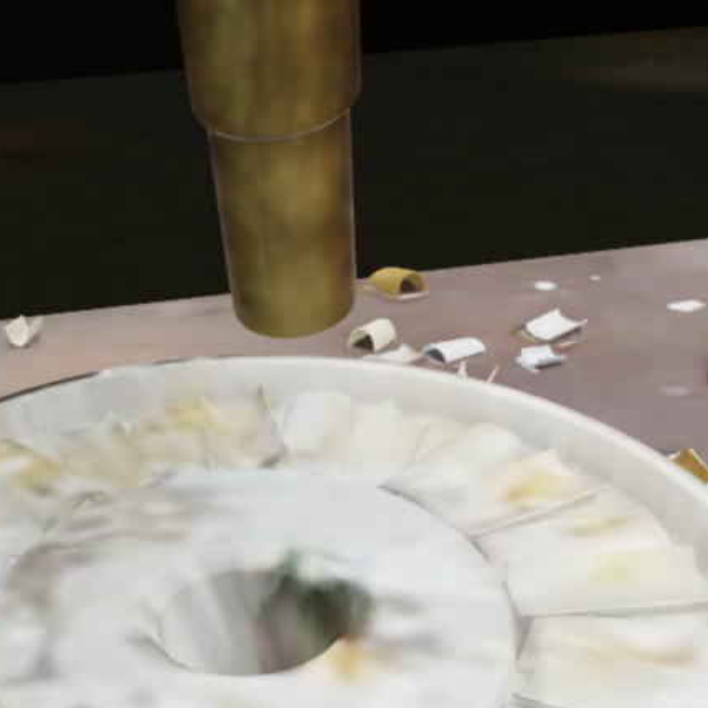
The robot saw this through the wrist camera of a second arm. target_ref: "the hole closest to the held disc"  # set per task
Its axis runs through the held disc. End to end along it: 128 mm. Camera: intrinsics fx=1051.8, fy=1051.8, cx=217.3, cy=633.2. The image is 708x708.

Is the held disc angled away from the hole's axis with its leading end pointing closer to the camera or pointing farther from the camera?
farther
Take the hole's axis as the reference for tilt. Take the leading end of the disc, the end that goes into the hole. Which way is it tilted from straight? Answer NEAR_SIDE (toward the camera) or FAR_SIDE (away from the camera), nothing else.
FAR_SIDE
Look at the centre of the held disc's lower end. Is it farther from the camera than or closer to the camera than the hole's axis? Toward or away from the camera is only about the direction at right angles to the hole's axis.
farther
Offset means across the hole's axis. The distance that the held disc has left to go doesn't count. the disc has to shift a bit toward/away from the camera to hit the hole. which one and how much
toward, 8 mm
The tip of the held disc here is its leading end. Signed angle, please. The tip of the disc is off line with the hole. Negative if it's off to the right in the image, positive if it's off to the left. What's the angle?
-5.0°
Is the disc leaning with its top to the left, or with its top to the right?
Top to the left
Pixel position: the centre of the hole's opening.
[244, 604]
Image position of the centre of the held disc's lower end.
[294, 301]
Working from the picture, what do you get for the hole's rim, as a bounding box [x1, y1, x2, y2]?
[142, 545, 348, 672]
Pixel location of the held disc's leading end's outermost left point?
[233, 308]
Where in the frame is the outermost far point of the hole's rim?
[245, 544]
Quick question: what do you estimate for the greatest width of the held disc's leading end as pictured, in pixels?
124 px
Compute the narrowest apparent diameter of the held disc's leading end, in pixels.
73 px
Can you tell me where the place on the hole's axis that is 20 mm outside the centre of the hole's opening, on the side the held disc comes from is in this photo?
[240, 462]
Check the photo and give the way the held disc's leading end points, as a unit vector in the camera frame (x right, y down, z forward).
[0.13, 0.61, 0.78]
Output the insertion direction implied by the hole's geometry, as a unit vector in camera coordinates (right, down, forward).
[0.04, 0.77, 0.64]
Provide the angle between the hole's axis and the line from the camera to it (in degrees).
51.7°
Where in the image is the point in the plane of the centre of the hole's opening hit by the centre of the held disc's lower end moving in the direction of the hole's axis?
[293, 565]
